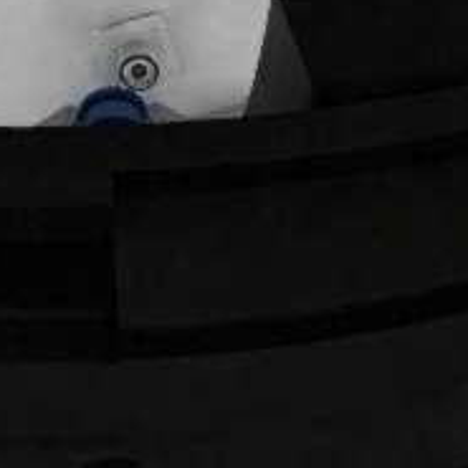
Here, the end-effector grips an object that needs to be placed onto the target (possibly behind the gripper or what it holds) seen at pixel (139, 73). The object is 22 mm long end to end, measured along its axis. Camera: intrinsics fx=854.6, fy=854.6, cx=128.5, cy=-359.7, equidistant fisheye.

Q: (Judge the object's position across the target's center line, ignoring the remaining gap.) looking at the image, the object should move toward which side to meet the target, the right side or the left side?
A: the right side

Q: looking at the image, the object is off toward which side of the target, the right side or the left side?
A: the left side

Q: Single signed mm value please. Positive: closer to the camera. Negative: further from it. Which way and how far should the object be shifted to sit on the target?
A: 3.9
